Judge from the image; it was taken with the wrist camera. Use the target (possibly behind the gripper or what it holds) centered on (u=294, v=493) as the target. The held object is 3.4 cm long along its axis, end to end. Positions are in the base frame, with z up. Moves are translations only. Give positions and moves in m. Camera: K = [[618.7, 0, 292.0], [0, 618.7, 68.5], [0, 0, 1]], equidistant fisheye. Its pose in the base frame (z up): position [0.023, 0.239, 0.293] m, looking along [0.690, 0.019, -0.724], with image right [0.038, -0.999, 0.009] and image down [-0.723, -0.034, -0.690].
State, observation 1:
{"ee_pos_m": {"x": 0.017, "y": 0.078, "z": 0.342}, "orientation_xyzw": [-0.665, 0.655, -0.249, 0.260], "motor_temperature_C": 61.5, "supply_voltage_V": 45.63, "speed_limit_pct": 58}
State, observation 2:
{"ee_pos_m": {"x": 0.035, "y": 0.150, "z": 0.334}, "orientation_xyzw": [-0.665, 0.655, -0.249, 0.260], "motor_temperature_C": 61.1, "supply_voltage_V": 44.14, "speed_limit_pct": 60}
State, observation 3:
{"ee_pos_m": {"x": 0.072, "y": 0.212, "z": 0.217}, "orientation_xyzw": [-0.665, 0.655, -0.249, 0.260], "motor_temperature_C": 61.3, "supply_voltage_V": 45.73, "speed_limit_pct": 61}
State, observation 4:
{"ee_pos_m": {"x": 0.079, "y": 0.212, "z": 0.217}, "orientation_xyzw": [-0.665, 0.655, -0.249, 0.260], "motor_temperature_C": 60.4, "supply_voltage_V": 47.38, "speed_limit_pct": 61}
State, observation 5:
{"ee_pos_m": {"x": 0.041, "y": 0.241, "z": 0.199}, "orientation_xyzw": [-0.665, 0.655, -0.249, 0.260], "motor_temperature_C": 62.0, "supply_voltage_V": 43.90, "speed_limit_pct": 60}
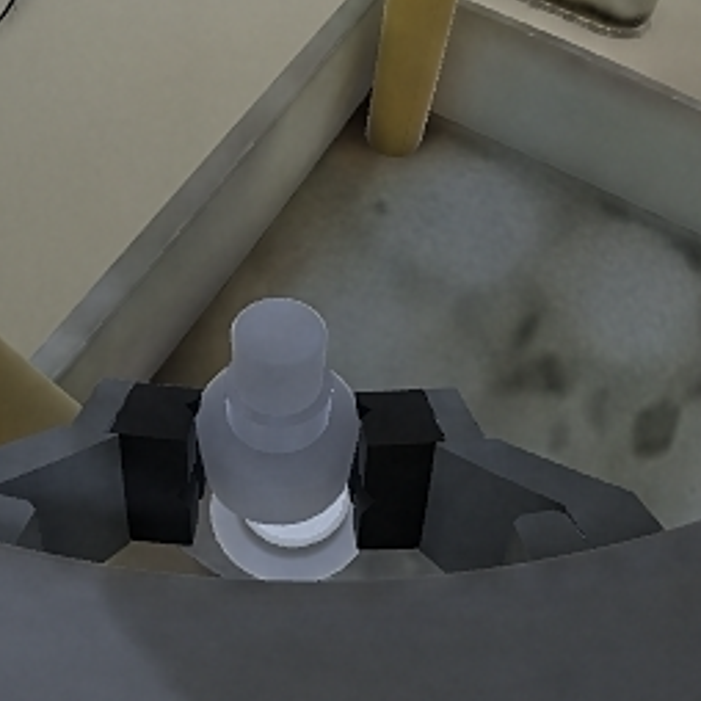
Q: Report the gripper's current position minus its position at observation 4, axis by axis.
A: {"x": -0.038, "y": 0.029, "z": -0.018}

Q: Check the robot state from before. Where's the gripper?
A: {"x": 0.041, "y": 0.241, "z": 0.199}

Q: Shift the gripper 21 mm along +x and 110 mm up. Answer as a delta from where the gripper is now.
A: {"x": 0.021, "y": 0.000, "z": 0.110}

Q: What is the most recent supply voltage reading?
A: 43.90 V
